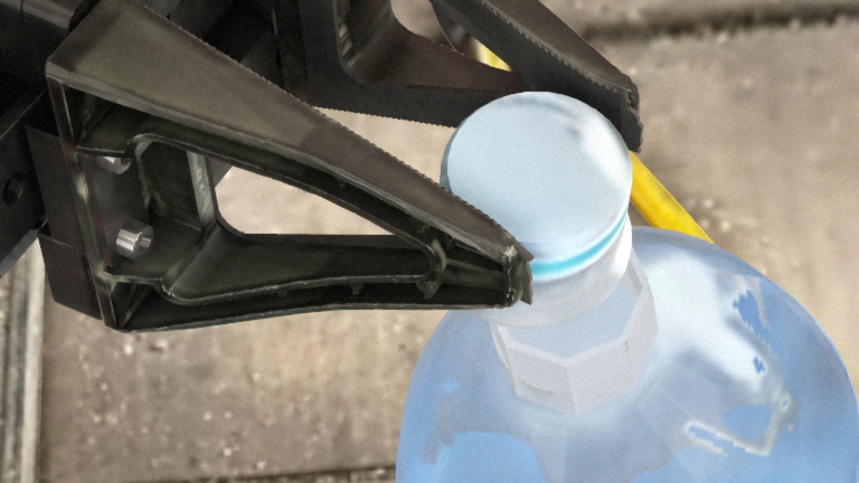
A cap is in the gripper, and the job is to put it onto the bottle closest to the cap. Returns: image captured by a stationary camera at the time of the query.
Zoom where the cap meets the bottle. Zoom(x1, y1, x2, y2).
zoom(260, 60, 680, 480)
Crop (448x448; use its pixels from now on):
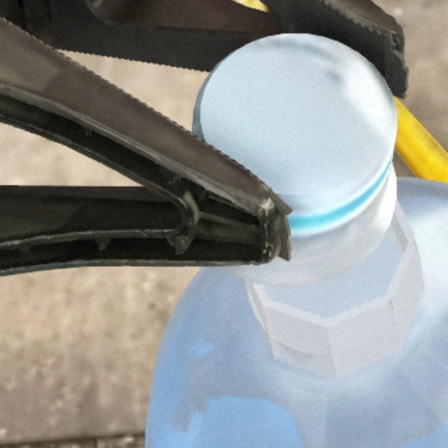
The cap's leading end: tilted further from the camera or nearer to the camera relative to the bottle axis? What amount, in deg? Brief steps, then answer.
Leading end at (286, 192)
20 mm back along its center line: (295, 126)
If it were straight, that would be at (274, 130)
The difference has a component of 1.0 px further from the camera
At about 5.87 px/mm, that's 1.0 / 5.87 = 0.2 mm
Its upper end leans asin(0.2 / 20) = 1° that way, so its leading end points nearer to the camera
=> Nearer, 1°
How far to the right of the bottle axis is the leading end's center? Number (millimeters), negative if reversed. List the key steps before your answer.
Leading end at (286, 192), bottle at (325, 246)
Gap along the axis ≈ 12.7 mm
Pushed straight on, it lands at (293, 228)
Its miss has a component of 28.3 px to the left
Scale that way ≈ 6.32 px/mm
Offset = 28.3 / 6.32 = 4.5 mm
=> -4.5
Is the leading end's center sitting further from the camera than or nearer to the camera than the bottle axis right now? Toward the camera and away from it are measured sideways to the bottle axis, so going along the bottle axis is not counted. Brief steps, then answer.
Leading end at (286, 192), bottle at (325, 246)
Gap along the axis ≈ 12.7 mm
Pushed straight on, it lands at (293, 228)
Its miss has a component of 23.0 px further from the camera
Scale that way ≈ 5.65 px/mm
Offset = 23.0 / 5.65 = 4.1 mm
=> Further
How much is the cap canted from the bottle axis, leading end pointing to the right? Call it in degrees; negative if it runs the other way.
-9
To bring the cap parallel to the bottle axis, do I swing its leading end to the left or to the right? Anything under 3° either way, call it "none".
Right
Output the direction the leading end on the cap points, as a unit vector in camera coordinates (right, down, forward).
[-0.04, 0.49, 0.87]
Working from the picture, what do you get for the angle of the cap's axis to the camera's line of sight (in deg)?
30°
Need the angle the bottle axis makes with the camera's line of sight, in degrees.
27°
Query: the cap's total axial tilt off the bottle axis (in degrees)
9°
